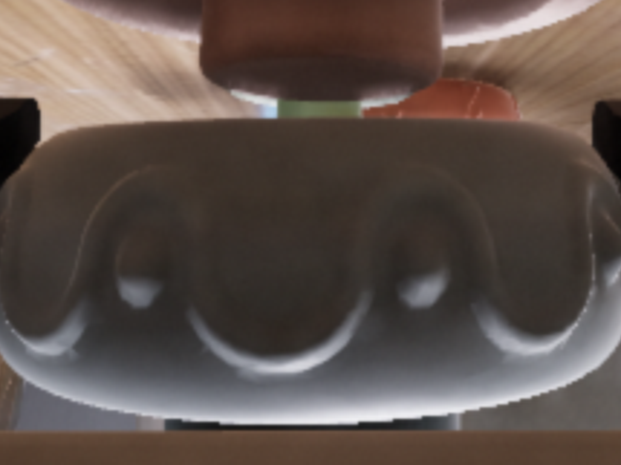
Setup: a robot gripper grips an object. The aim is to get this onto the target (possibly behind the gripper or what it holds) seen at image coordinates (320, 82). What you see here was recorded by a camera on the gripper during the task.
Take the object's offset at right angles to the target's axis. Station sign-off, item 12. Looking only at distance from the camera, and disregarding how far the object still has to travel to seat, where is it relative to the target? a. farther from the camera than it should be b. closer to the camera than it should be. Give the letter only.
a
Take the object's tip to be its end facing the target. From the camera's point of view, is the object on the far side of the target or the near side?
The far side
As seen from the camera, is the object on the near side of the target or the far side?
far
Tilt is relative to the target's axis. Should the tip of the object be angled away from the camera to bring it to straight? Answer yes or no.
yes
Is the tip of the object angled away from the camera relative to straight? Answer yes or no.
no
